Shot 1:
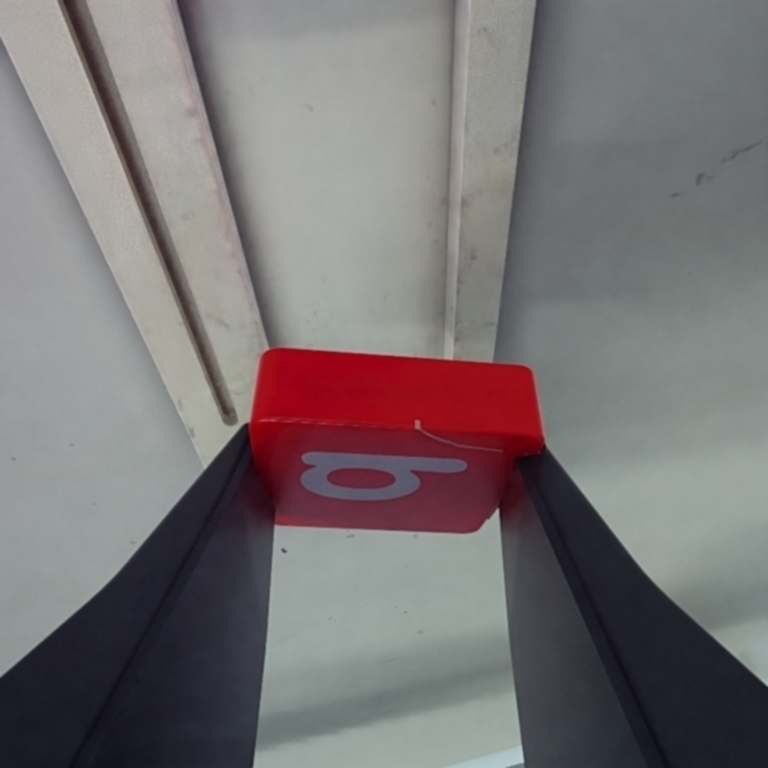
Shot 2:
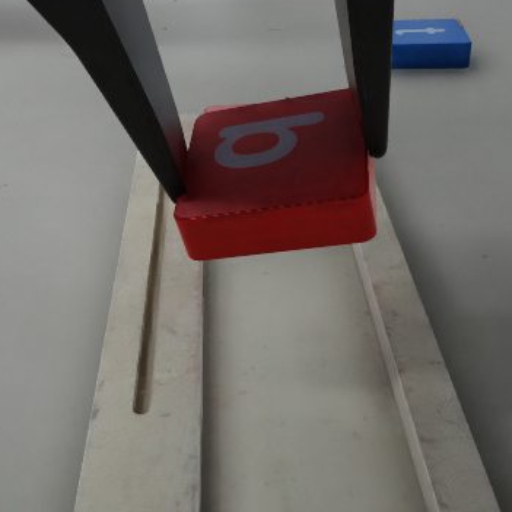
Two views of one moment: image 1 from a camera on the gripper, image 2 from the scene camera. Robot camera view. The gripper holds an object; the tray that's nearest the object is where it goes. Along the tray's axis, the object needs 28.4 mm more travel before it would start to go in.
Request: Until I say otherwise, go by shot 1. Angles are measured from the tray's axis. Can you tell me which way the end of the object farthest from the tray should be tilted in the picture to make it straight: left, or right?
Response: Right
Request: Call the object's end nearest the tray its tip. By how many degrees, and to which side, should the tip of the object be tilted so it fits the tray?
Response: 15° to the left
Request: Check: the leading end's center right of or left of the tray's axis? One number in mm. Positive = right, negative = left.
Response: -1.7
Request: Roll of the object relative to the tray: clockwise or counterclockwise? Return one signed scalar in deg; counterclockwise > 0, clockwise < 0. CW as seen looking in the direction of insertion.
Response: -9
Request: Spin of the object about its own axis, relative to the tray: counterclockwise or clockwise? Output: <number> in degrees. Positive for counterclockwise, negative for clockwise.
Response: -9
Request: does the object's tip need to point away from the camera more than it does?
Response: yes
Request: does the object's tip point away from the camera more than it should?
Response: no
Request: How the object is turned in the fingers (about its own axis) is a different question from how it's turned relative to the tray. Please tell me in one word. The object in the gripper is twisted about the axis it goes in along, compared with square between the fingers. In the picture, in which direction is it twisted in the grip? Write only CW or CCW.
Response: CW
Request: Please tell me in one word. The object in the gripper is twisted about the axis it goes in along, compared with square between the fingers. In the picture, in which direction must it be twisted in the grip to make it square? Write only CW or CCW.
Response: CCW
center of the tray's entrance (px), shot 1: (358, 297)
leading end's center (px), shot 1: (385, 424)
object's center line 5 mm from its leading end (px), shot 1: (385, 458)
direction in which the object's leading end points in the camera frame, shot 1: [0.00, -0.84, 0.55]
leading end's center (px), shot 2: (284, 192)
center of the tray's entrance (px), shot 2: (291, 328)
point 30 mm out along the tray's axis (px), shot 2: (294, 184)
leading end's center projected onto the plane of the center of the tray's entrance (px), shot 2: (282, 328)
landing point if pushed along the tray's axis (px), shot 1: (348, 298)
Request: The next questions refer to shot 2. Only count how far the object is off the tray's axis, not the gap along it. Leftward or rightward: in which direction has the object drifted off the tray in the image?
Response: Leftward
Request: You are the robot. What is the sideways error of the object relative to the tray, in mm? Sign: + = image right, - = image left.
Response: -1.8 mm
